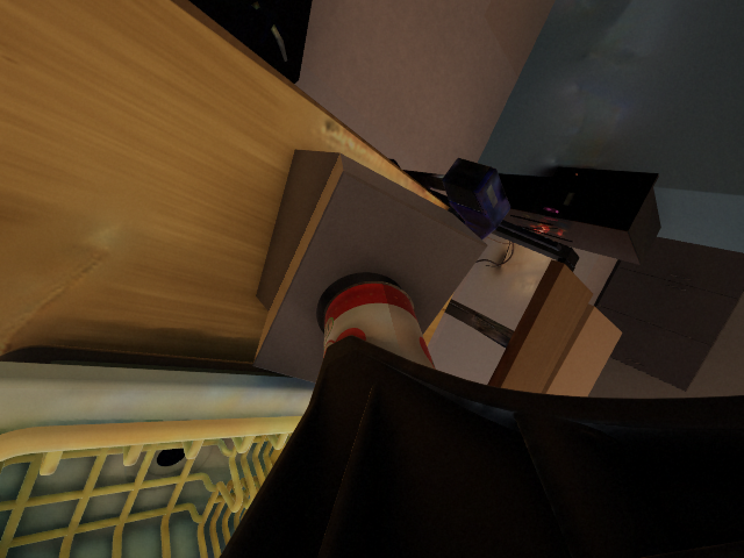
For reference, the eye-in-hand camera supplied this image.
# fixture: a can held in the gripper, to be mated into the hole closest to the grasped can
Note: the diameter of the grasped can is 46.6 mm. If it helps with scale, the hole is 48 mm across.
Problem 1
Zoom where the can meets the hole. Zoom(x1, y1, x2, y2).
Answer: zoom(270, 210, 460, 400)
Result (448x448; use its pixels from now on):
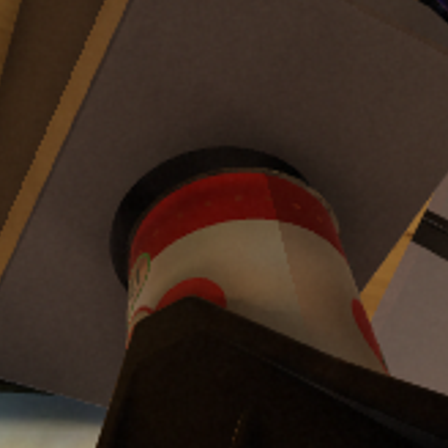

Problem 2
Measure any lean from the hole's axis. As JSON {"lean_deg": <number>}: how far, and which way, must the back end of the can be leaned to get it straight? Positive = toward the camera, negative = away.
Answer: {"lean_deg": 4}
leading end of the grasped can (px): [235, 258]
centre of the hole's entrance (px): [220, 243]
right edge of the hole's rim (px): [327, 225]
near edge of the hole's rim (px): [204, 148]
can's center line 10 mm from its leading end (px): [240, 290]
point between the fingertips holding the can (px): [249, 383]
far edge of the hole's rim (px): [234, 326]
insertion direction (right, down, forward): [-0.11, -0.48, 0.87]
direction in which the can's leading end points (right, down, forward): [-0.12, -0.54, 0.83]
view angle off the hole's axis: 36°
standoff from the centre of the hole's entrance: 5 mm
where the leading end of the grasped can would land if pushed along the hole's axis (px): [232, 243]
